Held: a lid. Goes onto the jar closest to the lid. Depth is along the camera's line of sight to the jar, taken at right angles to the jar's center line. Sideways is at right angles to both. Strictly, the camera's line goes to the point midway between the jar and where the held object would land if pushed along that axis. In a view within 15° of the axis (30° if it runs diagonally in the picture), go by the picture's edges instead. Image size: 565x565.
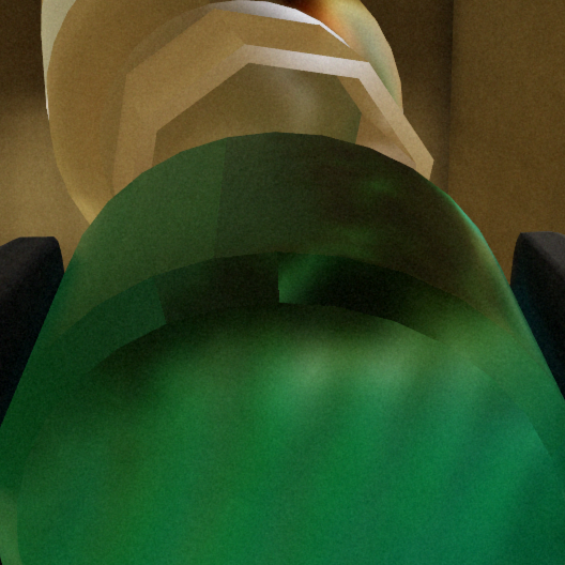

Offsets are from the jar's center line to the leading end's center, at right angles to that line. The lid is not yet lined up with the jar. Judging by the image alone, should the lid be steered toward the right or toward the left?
Toward the right
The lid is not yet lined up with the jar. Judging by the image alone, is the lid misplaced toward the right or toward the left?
Toward the left
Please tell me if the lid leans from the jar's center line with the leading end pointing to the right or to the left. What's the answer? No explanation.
right
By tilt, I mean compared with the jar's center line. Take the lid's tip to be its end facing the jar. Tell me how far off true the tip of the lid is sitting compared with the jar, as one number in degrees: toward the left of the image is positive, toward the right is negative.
-10.1°
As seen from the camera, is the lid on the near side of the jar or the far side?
far
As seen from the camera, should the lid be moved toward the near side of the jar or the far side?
near
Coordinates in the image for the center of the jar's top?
(280, 201)
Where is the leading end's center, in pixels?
(284, 349)
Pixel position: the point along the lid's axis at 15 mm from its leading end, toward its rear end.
(282, 464)
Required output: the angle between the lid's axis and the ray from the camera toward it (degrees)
26.2°
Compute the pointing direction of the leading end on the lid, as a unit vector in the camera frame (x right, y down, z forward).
[0.04, -0.38, 0.93]
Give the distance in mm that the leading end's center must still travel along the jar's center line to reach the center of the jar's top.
19.0 mm
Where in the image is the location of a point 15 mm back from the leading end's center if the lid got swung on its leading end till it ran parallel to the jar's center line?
(332, 460)
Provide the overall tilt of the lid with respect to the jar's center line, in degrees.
11.0°
